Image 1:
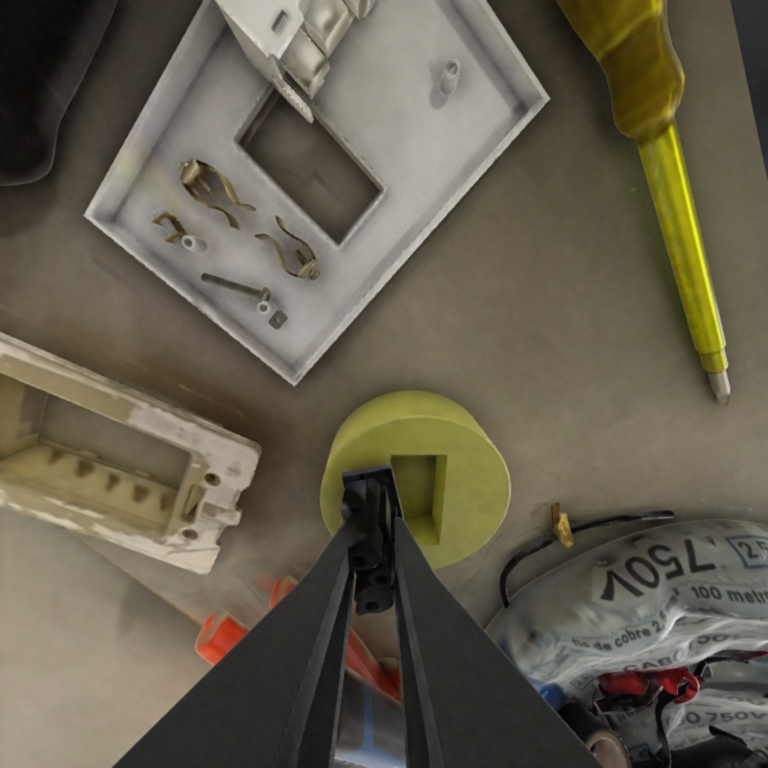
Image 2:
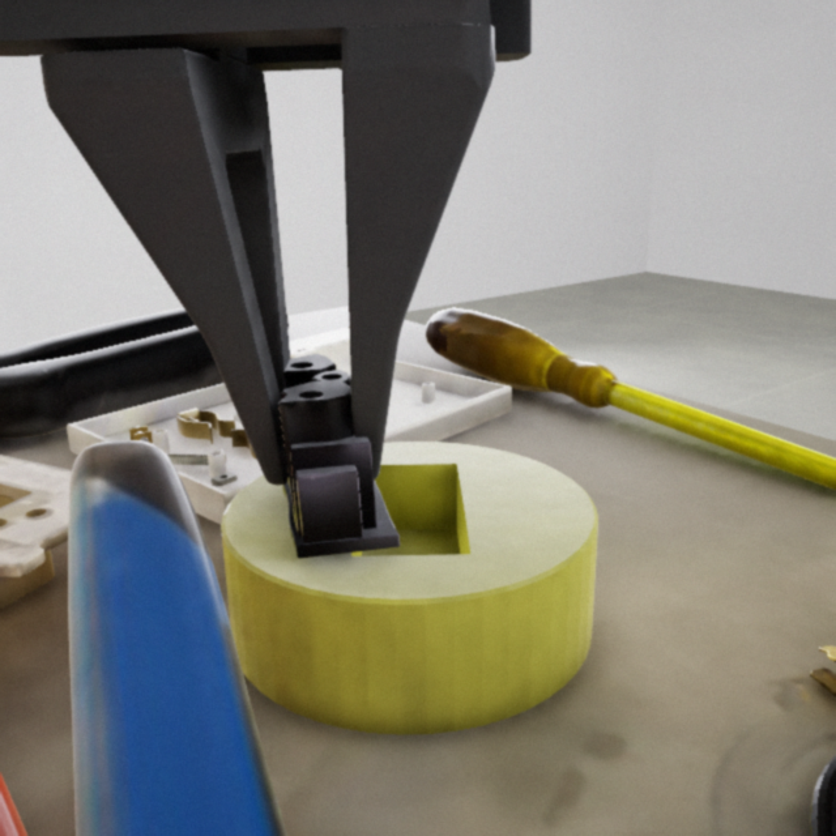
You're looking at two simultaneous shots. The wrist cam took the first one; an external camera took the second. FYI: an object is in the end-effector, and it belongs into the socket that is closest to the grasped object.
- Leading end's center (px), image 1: [377, 510]
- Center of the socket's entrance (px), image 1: [415, 502]
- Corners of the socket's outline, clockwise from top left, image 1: [389, 454], [448, 454], [439, 545], [387, 545]
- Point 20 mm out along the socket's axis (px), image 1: [424, 547]
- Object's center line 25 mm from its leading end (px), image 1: [378, 573]
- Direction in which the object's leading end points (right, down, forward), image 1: [-0.03, -0.33, 0.94]
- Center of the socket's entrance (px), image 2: [409, 504]
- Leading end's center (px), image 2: [334, 506]
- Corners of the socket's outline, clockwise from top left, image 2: [361, 465], [457, 463], [470, 554], [348, 556]
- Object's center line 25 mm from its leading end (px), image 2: [327, 385]
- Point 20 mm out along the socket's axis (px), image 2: [407, 410]
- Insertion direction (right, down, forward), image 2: [0.02, 0.95, 0.32]
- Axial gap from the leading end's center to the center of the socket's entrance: 1.1 mm
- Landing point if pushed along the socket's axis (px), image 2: [334, 511]
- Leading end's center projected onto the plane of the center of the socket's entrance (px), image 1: [377, 508]
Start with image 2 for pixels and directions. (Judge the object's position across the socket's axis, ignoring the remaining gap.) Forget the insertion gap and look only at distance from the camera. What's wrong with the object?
Too close to the camera.
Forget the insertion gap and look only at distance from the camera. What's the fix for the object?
Move it away from the camera.
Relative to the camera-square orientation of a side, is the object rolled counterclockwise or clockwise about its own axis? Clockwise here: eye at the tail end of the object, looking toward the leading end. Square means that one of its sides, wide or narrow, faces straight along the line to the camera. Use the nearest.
Counterclockwise
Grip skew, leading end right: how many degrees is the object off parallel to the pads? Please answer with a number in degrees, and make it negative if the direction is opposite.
-1
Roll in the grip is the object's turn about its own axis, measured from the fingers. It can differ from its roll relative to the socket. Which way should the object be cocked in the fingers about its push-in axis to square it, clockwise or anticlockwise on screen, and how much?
clockwise, 12°
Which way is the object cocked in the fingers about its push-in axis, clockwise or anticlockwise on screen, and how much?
anticlockwise, 12°
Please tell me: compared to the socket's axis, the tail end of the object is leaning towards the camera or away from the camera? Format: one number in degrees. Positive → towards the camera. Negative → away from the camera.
+1
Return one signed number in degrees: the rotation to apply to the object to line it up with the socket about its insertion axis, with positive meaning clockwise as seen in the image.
12
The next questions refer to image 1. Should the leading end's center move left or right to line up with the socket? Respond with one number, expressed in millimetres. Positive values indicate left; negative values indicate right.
-15.1
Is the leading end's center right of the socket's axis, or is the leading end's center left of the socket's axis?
Left
